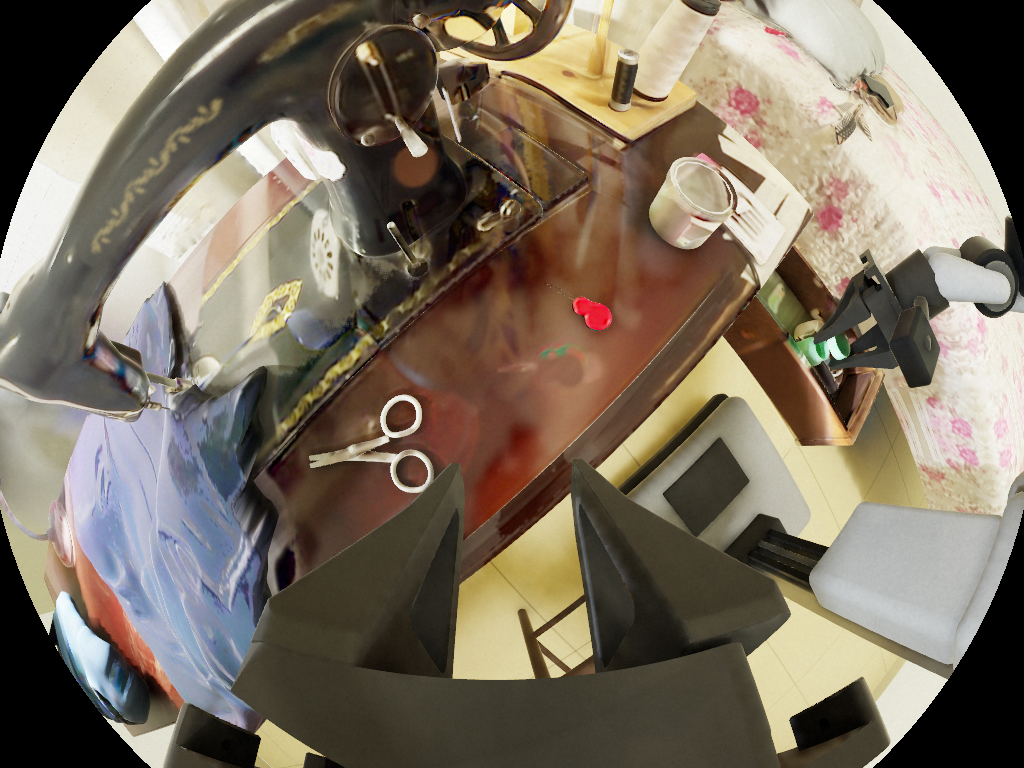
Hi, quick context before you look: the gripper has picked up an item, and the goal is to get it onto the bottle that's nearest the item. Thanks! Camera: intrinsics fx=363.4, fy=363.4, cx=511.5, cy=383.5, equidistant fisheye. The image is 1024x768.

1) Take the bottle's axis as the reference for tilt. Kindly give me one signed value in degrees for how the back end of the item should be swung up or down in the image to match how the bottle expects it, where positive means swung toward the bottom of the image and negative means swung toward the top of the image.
+5°
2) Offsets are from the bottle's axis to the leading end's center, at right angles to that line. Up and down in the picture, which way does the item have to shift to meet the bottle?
Up
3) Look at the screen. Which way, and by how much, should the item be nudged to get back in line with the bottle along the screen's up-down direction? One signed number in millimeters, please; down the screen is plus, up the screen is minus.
-1.5 mm
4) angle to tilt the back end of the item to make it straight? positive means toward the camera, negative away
+8°
